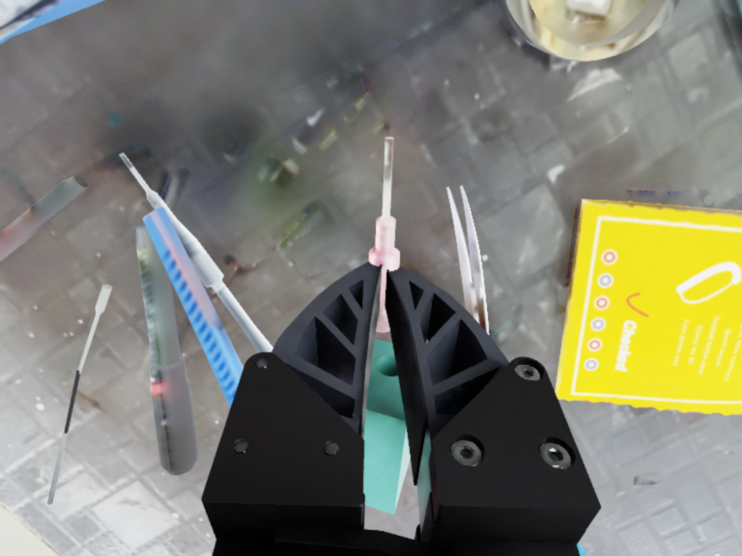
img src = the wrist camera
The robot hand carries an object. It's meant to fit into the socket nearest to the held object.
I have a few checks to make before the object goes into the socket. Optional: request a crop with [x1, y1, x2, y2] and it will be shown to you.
[310, 190, 520, 400]
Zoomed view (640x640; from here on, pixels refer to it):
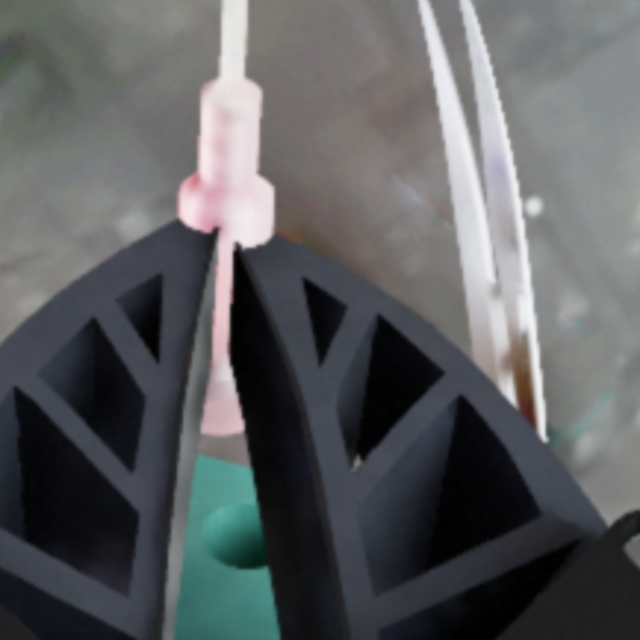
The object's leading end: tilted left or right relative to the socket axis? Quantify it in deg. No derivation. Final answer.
Right, 1 deg
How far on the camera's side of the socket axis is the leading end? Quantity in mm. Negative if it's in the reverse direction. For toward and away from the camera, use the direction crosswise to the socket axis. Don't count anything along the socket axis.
-3
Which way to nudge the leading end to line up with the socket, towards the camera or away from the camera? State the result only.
Towards
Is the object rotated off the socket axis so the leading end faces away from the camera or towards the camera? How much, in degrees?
Towards, 1 deg
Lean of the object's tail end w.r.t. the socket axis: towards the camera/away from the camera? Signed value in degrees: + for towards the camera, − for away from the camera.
-1
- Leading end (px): [217, 407]
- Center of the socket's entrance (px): [245, 535]
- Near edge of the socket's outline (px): [243, 569]
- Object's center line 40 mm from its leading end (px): [231, 95]
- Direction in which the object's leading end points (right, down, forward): [-0.02, 0.83, 0.55]
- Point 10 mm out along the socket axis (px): [251, 474]
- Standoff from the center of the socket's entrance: 17 mm
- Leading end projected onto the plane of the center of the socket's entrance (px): [209, 514]
